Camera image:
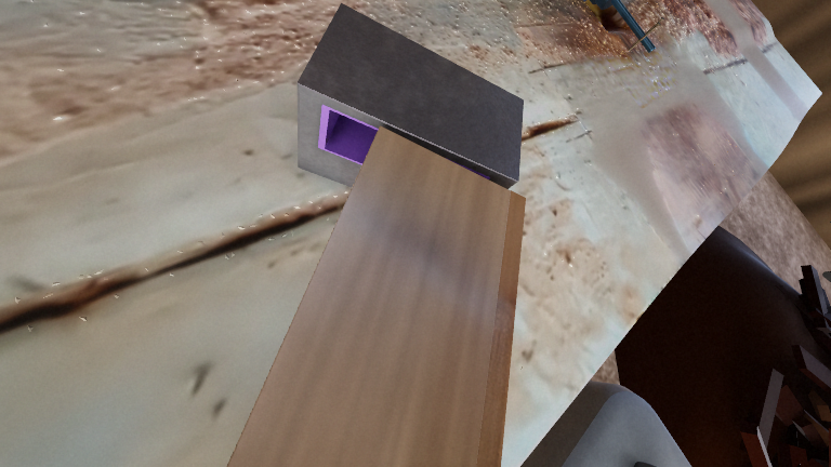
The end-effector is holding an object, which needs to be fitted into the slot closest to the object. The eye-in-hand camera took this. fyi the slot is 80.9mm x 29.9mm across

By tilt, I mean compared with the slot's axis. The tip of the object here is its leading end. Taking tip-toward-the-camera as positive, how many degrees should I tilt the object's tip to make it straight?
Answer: 3 degrees

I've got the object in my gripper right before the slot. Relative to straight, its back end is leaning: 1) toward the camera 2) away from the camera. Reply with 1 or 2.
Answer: 1

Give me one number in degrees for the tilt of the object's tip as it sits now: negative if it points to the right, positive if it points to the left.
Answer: -3°

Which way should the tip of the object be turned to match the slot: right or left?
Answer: Left

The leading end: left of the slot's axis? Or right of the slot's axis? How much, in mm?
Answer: 23 mm right

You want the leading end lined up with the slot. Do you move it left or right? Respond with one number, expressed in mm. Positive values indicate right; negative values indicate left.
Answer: -23

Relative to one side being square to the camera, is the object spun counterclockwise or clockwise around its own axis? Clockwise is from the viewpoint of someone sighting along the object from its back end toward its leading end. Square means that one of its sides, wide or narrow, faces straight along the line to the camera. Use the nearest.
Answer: clockwise
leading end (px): (444, 179)
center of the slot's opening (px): (402, 162)
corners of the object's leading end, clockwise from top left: (380, 124), (526, 197), (492, 220), (366, 161)
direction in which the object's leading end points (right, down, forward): [0.25, -0.85, 0.46]
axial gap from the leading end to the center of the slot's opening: 5 mm
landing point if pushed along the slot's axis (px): (445, 171)
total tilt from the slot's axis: 4 deg
